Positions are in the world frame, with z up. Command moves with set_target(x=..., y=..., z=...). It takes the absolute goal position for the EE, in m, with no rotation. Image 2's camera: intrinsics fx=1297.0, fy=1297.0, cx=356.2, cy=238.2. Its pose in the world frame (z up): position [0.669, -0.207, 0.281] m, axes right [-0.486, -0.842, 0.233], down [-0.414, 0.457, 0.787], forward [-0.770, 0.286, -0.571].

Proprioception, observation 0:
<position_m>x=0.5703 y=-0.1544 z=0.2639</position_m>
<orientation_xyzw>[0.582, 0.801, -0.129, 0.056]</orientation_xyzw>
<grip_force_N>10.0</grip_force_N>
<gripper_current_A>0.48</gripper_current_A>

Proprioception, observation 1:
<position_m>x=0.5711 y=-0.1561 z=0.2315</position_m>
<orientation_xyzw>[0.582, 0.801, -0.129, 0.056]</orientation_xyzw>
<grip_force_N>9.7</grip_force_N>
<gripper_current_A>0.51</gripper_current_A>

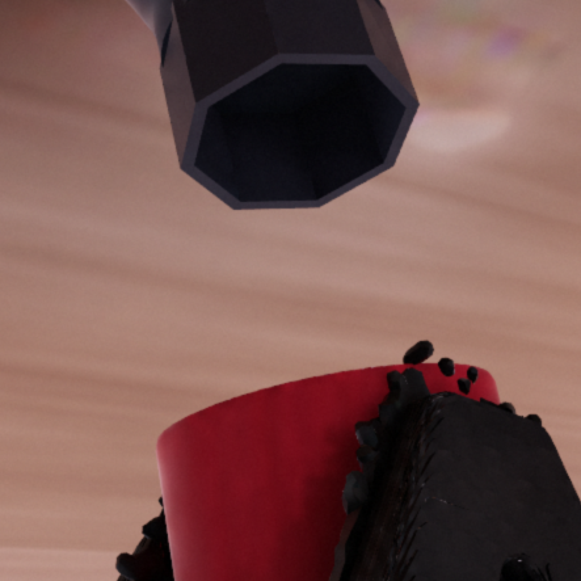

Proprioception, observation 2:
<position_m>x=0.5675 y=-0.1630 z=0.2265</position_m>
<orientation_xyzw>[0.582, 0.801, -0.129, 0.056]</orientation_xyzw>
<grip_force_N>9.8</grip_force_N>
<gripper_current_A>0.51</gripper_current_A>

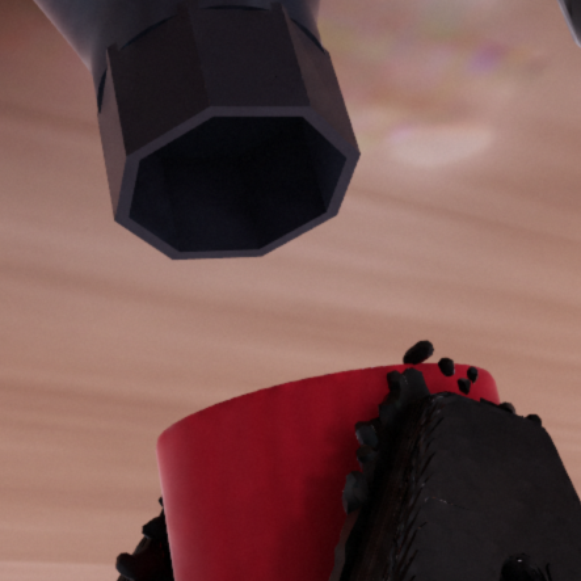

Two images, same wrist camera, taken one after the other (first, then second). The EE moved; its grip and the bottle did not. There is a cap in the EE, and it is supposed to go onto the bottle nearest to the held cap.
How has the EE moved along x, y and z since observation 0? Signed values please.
x=-0.0028 y=-0.0086 z=-0.0374
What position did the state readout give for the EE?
x=0.5675 y=-0.1630 z=0.2265
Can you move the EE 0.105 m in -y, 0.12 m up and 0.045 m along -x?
set_target(x=0.5225, y=-0.2680, z=0.3465)
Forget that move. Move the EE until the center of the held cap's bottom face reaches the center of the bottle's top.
set_target(x=0.5692, y=-0.1603, z=0.1984)
